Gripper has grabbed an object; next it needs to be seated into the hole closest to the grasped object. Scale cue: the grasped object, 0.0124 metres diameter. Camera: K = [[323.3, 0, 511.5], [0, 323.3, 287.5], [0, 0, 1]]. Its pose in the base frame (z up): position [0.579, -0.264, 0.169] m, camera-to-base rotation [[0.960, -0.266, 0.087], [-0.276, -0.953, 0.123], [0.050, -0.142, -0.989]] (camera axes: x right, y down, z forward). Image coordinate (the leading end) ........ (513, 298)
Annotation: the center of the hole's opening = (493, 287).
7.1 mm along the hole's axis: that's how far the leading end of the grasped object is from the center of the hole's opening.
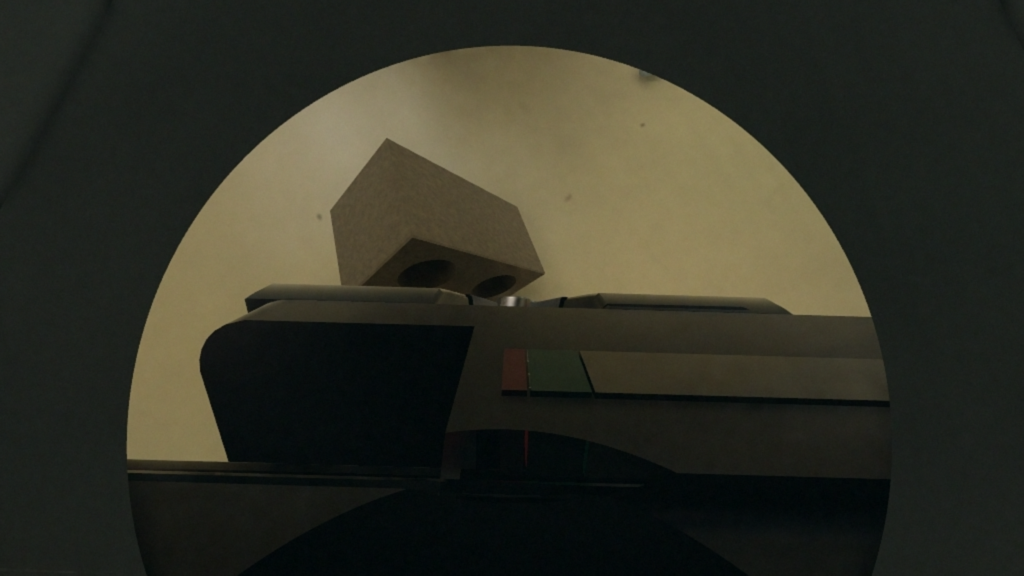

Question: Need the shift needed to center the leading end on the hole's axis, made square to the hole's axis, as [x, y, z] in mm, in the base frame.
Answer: [-5.1, -0.7, -1.8]
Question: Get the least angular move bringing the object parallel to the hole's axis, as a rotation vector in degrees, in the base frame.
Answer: [-13, 5, 20]
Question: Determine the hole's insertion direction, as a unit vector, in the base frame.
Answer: [-0.05, 0.97, -0.25]
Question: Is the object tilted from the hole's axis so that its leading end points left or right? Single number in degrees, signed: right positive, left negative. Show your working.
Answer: Leading end at (513, 298)
10 mm back along its center line: (512, 327)
If it were straight, that would be at (523, 324)
The difference has a component of 10.5 px left
At about 2.94 px/mm, that's 10.5 / 2.94 = 3.6 mm
Its rear end leans asin(3.6 / 10) = 21° that way, so its leading end points right
=> 21
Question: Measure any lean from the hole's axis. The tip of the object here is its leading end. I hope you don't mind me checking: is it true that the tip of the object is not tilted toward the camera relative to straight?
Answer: No
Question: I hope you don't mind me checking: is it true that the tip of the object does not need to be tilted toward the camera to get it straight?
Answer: Yes
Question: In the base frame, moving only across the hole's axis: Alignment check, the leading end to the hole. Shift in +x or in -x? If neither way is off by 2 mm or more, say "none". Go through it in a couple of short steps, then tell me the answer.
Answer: Move right ≈ -5.3 mm, along [1.00, 0.06, 0.07]
Move away from the camera ≈ 1.5 mm, along [0.08, -0.25, -0.97]
x: -5.3 × 1.0 + 1.5 × 0.08 = -5.2 mm
=> -x
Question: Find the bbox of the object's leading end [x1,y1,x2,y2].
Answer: [495, 295, 531, 300]
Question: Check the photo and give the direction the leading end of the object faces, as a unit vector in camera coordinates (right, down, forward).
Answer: [0.02, -0.99, 0.16]
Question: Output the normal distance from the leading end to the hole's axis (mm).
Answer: 5.5
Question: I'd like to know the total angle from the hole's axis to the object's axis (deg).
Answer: 24
